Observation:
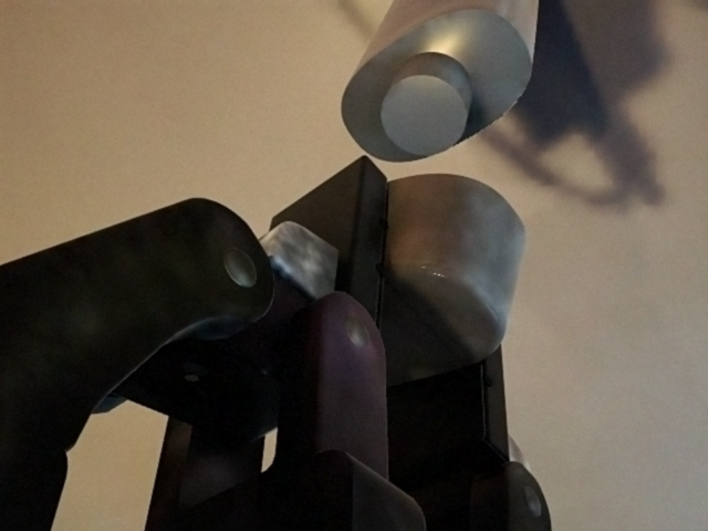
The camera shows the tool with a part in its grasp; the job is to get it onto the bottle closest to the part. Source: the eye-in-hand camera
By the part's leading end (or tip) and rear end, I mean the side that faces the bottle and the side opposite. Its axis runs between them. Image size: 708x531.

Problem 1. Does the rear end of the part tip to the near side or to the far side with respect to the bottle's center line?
Far side
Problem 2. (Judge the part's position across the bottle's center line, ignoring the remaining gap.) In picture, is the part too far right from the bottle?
Yes
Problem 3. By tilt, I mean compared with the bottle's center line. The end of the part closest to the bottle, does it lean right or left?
It leans right.
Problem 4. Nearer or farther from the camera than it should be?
farther
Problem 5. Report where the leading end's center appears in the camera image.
[404, 247]
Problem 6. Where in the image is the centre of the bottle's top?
[423, 116]
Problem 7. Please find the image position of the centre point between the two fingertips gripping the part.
[388, 261]
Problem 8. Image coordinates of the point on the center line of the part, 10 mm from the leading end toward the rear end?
[389, 288]
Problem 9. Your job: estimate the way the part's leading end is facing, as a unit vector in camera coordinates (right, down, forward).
[0.29, -0.71, 0.64]
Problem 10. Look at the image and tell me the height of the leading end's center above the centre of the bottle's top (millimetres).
37 mm
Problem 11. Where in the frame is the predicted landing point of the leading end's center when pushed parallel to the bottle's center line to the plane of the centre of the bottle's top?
[430, 153]
